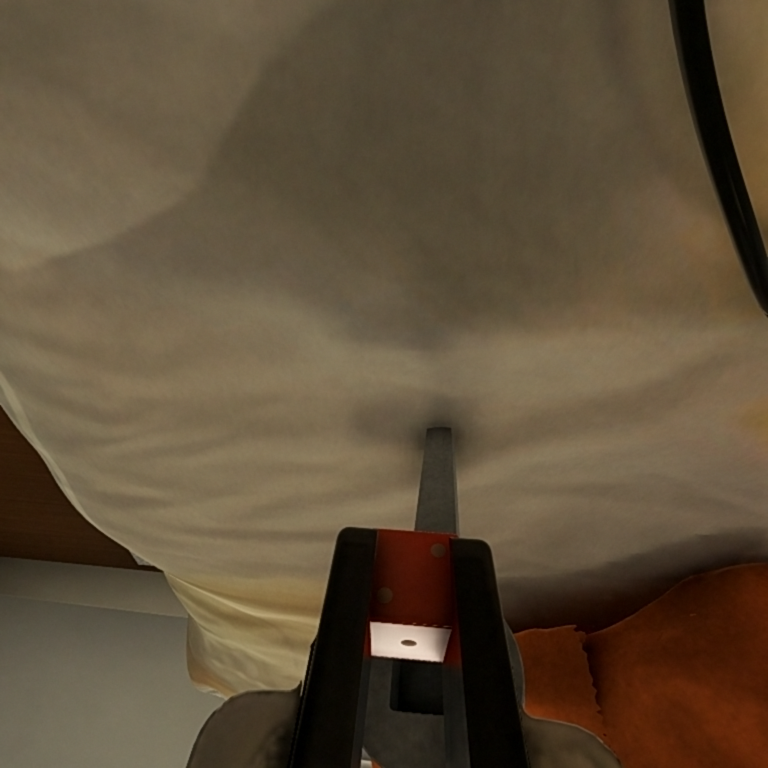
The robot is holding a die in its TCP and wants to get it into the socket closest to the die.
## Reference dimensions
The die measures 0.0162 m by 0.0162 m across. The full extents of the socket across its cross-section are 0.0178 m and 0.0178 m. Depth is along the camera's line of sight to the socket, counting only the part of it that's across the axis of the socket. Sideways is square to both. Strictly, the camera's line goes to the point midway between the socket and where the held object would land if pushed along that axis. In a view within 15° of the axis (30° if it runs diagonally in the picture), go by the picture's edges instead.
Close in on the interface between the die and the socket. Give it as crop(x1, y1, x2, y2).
crop(290, 508, 550, 768)
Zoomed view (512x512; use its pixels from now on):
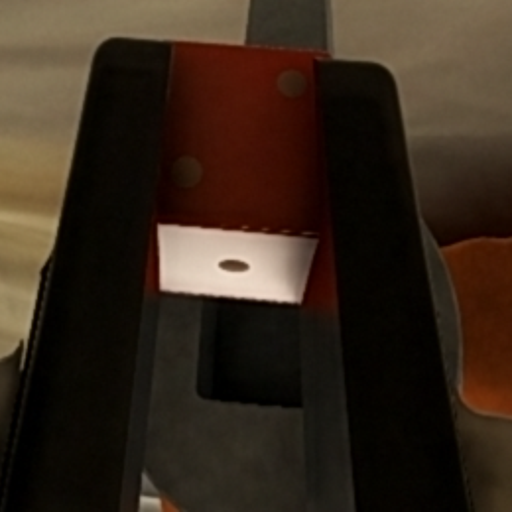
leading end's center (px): (235, 209)

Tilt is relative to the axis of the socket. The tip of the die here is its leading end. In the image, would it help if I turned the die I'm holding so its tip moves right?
Yes

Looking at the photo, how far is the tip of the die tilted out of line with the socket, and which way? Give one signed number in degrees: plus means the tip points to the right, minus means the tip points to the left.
-11°

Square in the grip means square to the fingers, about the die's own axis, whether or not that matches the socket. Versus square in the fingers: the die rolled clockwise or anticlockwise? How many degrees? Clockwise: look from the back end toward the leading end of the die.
0 degrees
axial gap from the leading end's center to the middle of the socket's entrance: 33.0 mm
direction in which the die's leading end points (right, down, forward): [0.01, 0.75, 0.66]
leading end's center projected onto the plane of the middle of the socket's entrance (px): (280, 315)
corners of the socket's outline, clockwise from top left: (208, 232), (350, 239), (352, 412), (193, 399)
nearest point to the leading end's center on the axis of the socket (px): (229, 211)
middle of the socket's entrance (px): (275, 316)
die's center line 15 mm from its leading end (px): (240, 132)

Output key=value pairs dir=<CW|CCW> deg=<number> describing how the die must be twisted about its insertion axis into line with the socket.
dir=CW deg=2

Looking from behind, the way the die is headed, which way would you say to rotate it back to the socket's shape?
Clockwise.

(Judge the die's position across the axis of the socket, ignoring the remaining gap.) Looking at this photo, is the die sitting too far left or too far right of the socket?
It's sitting too far right.

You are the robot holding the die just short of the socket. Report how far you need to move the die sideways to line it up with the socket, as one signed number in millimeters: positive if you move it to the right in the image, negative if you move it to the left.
-0.6 mm
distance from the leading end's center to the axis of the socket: 0.6 mm
